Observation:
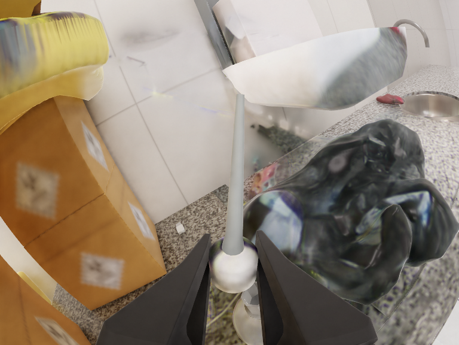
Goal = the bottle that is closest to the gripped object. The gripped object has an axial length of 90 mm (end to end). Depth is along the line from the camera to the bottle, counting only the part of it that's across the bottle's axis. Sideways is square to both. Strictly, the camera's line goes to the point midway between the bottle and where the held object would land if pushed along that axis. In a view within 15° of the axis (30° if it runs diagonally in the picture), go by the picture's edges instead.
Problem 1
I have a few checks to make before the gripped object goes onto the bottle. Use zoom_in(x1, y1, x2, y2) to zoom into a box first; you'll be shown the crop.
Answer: zoom_in(140, 150, 310, 320)
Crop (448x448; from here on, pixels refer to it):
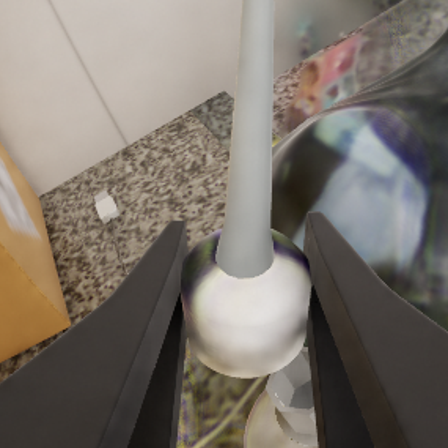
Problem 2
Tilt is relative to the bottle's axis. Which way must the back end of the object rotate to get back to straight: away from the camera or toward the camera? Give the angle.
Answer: Away from the camera, 8°
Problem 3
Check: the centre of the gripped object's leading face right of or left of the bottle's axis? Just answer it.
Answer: Left
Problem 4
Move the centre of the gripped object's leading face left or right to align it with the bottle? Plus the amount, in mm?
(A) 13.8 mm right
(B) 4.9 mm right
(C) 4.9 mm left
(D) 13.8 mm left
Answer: B
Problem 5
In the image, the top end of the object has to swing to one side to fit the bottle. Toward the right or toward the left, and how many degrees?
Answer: Toward the left, 17°
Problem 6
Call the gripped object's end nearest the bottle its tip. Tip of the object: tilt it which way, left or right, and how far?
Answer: 17° to the right
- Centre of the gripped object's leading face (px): [246, 327]
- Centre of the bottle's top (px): [304, 379]
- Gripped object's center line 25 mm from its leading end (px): [245, 249]
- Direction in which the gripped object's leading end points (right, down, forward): [0.02, 0.88, 0.47]
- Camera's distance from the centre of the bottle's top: 14.4 cm
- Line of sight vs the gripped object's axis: 35 degrees
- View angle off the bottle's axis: 32 degrees
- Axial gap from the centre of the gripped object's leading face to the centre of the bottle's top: 27.5 mm
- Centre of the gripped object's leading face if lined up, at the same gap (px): [270, 321]
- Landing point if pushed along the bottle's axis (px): [284, 384]
